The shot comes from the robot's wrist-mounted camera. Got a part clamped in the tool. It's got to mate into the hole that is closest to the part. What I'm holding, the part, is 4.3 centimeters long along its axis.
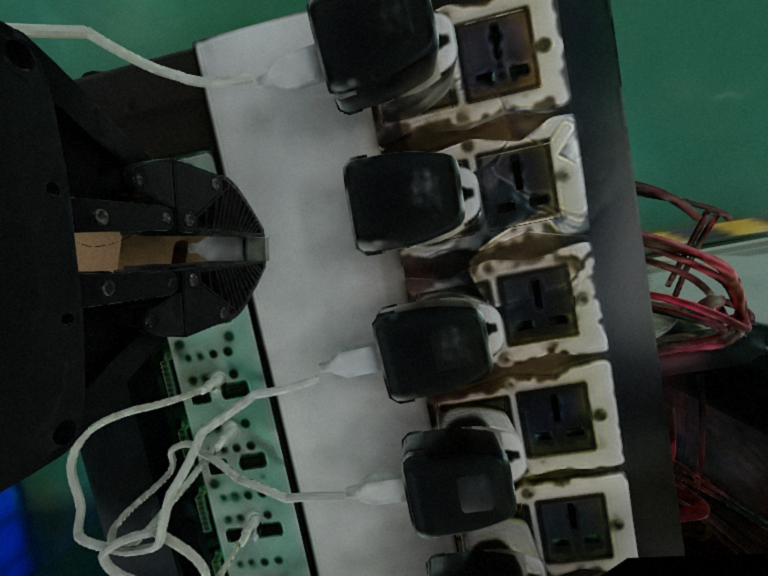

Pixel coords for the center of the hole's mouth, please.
(179, 259)
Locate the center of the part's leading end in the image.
(190, 248)
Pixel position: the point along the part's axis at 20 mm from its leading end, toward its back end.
(225, 248)
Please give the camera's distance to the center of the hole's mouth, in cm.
21.5 cm
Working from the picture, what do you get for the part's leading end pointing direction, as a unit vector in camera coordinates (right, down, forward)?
[-0.99, -0.03, 0.12]
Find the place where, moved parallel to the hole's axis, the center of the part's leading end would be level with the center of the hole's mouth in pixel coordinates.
(186, 247)
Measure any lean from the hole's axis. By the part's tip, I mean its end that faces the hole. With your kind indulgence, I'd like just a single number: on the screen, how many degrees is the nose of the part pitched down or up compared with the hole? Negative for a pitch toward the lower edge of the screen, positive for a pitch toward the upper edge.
-11.9°
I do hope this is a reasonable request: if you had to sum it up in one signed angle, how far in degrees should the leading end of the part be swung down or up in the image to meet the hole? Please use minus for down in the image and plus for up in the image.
+11.9°
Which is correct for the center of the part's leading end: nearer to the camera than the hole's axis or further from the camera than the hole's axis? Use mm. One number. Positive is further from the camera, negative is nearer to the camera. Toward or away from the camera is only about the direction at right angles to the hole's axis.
3.1
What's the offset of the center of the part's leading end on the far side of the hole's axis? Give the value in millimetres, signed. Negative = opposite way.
3.1
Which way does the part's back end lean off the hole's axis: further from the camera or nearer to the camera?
Nearer
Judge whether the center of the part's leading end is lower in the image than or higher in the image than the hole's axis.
Higher
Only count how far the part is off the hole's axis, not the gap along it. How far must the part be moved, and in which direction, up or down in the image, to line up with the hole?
7.3 mm down
